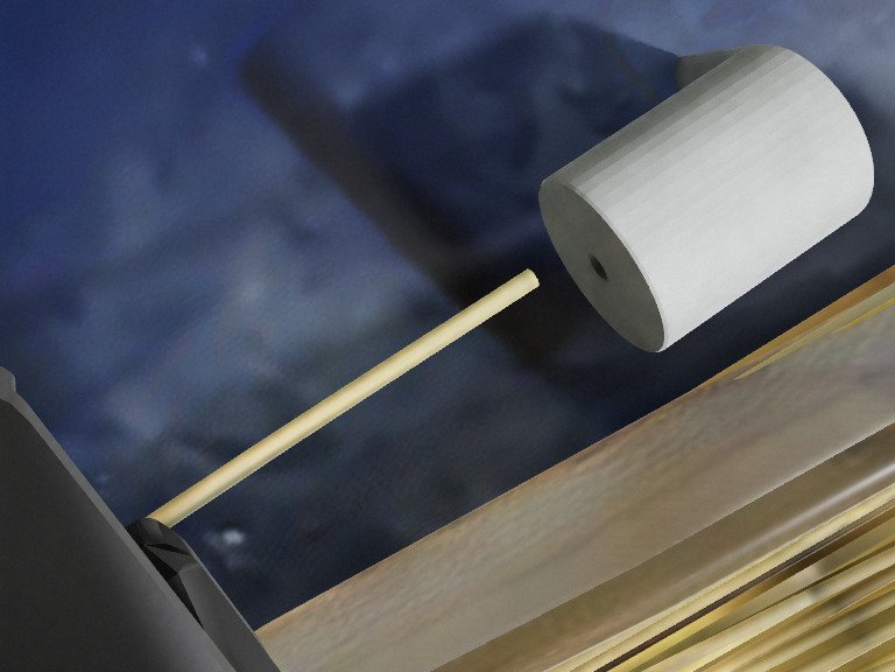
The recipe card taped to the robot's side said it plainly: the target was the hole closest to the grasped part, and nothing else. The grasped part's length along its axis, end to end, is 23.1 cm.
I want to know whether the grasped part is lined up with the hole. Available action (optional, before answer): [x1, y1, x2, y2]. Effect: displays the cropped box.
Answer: [420, 160, 690, 430]
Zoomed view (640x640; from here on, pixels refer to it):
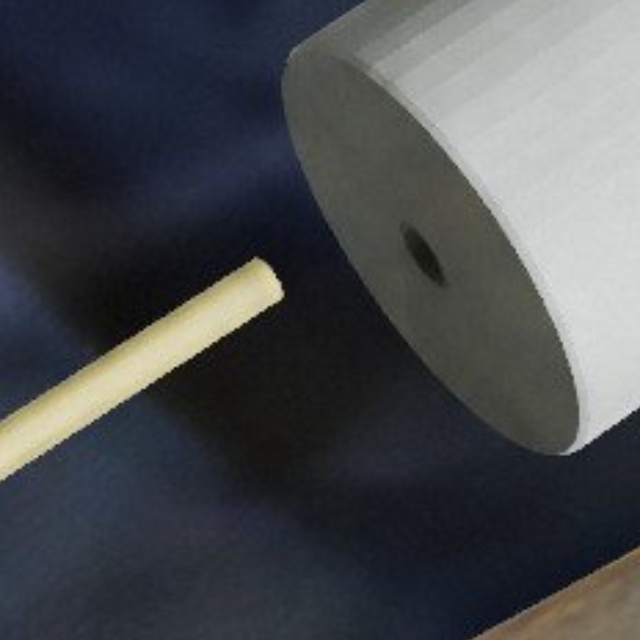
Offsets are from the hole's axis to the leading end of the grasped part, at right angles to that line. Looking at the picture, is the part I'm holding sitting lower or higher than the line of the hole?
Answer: higher
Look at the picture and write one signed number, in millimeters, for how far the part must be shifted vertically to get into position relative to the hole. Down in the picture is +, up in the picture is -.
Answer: +5.5 mm
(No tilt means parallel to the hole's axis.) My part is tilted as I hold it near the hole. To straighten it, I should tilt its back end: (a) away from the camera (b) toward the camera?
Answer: a
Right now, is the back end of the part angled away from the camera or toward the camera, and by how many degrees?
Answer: Toward the camera, 5 degrees
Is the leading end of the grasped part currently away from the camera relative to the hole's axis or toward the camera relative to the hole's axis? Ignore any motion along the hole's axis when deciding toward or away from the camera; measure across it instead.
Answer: toward
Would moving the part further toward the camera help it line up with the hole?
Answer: No
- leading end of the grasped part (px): (268, 278)
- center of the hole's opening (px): (423, 255)
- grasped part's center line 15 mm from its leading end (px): (116, 379)
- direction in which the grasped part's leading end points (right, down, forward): [0.82, -0.54, 0.20]
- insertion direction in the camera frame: [0.82, -0.55, 0.12]
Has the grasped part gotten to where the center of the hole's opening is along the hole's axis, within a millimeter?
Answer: no
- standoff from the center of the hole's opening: 12.6 mm
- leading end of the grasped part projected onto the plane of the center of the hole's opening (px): (395, 193)
